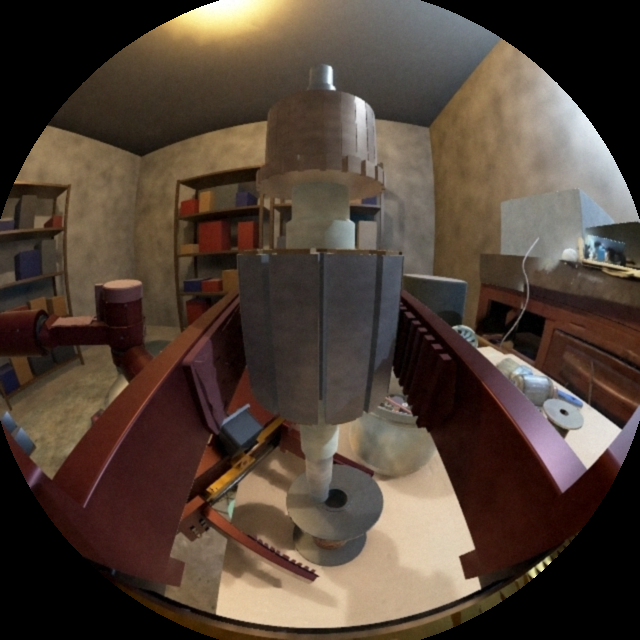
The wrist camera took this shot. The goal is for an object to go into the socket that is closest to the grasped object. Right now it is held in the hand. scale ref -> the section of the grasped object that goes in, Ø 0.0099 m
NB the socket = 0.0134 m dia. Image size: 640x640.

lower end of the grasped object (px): (319, 495)
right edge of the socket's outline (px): (347, 498)
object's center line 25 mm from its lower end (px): (319, 472)
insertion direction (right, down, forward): [-0.02, 0.96, 0.26]
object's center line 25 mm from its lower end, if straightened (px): (319, 470)
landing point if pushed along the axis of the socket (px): (318, 500)
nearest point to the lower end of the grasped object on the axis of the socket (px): (335, 493)
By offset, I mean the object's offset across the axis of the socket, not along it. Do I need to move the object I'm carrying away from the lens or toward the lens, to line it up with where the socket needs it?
I need to move it away from the lens.
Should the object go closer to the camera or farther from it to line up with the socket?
Farther
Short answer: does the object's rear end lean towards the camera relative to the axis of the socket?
yes
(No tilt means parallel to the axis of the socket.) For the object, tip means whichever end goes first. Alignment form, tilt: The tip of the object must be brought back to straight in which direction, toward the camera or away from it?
The tip must be brought back 3° toward the camera.
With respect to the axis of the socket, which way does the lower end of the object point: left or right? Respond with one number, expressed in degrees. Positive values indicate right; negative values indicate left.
0
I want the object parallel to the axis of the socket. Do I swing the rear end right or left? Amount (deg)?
0°
